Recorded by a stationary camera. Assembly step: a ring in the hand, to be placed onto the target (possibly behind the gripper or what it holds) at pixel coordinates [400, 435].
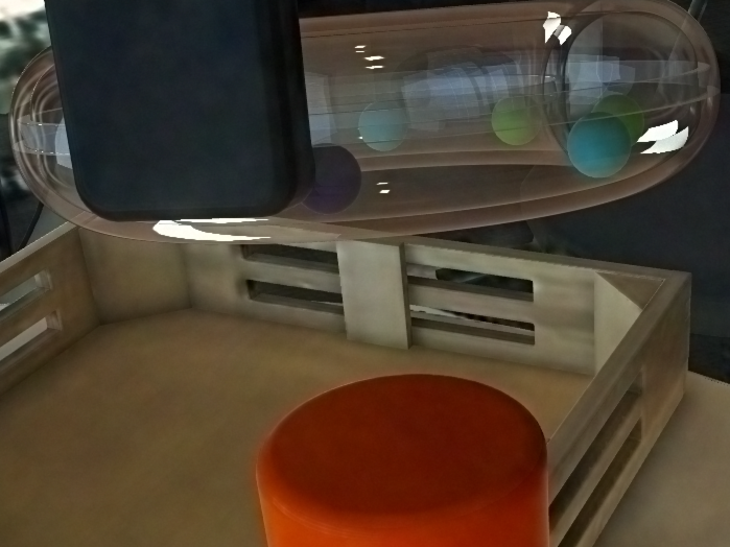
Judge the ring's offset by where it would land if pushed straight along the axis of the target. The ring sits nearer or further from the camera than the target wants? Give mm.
Further, 2 mm.
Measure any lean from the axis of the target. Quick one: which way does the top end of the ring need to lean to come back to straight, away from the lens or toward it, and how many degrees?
Toward the lens, 14.7°
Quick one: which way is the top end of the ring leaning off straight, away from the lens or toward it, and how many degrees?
Away from the lens, 14.7°
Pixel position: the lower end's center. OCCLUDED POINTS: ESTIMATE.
[379, 197]
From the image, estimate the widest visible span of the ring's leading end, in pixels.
608
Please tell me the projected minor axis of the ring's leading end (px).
79
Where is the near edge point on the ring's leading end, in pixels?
[384, 244]
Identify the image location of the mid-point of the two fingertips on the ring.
[370, 245]
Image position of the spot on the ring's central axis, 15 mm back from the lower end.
[367, 71]
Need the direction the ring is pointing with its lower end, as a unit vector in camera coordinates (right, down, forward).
[0.07, 0.94, 0.32]
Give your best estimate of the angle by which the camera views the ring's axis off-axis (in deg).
82.9
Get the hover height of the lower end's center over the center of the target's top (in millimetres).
33
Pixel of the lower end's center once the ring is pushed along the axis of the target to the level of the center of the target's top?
[401, 426]
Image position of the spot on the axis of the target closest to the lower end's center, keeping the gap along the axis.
[377, 204]
